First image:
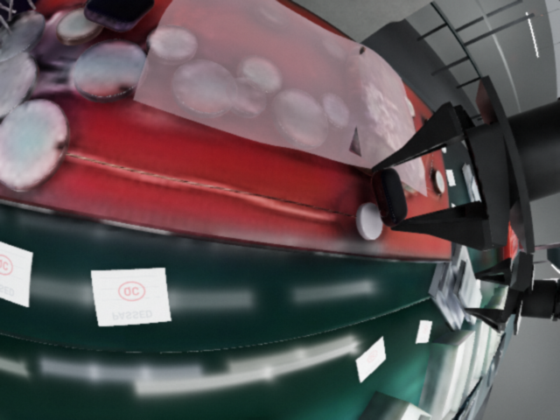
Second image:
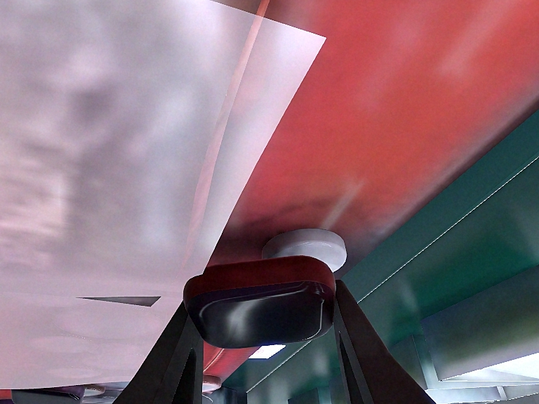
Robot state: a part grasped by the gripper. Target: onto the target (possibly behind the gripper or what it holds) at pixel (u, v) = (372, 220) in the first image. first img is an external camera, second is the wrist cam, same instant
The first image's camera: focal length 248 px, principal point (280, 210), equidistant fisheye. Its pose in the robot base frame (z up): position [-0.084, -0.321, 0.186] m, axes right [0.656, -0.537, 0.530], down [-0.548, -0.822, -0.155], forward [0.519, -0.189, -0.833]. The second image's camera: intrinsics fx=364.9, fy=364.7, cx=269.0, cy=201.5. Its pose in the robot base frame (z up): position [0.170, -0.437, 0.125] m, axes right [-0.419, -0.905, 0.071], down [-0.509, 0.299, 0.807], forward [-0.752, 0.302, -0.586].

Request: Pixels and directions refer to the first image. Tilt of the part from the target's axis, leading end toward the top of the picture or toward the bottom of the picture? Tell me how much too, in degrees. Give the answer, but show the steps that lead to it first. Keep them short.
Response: Leading end at (384, 197)
10 mm back along its center line: (395, 195)
If it were straight, that would be at (394, 195)
The difference has a component of 0.1 px toward the top of the picture
At about 1.31 px/mm, that's 0.1 / 1.31 = 0.1 mm
Its tail end leans asin(0.1 / 10) = 1° that way, so its leading end points toward the bottom of the picture
Answer: 1 degree down
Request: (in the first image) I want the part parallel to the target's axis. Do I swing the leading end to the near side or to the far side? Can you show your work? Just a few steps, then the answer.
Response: Leading end at (384, 197)
10 mm back along its center line: (395, 195)
If it were straight, that would be at (394, 195)
The difference has a component of 0.8 px to the far side
At about 0.63 px/mm, that's 0.8 / 0.63 = 1.3 mm
Its tail end leans asin(1.3 / 10) = 7° that way, so its leading end points to the near side
Answer: Far side
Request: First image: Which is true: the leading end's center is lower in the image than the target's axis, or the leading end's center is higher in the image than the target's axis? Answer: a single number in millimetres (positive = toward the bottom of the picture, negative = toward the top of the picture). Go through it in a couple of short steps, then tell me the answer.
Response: Leading end at (384, 197), target at (372, 220)
Gap along the axis ≈ 10.8 mm
Pushed straight on, it lands at (373, 200)
Its miss has a component of 19.7 px toward the top of the picture
Scale that way ≈ 1.24 px/mm
Offset = 19.7 / 1.24 = 15.9 mm
Answer: -15.9
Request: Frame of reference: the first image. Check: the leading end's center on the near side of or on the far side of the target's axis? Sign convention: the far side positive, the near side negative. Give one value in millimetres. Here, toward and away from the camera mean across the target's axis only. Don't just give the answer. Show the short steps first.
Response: The first image: leading end at (384, 197), target at (372, 220)
The second image: leading end at (262, 288), target at (304, 264)
Let g be the gap along the axis, d the offset away from the first image's camera, and s the offset downward in the first image
s ≈ -15.9 mm
In the first image it looks 11.9 mm out along the axis: 0.81 g + 0.59 d + 0.03 s = 11.9
In the second image it looks 5.8 mm out along the axis: 0.9 g - 0.43 d + 0.08 s = 5.8
Solving: g = 10.8 mm, d = 6.2 mm
Answer: +6.2
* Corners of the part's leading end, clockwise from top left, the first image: (367, 176), (385, 171), (397, 216), (381, 228)
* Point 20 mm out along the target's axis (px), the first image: (393, 217)
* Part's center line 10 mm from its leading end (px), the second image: (263, 317)
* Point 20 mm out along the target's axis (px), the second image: (312, 320)
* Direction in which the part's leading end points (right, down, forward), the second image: [-0.07, -0.73, 0.69]
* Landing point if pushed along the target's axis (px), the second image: (260, 257)
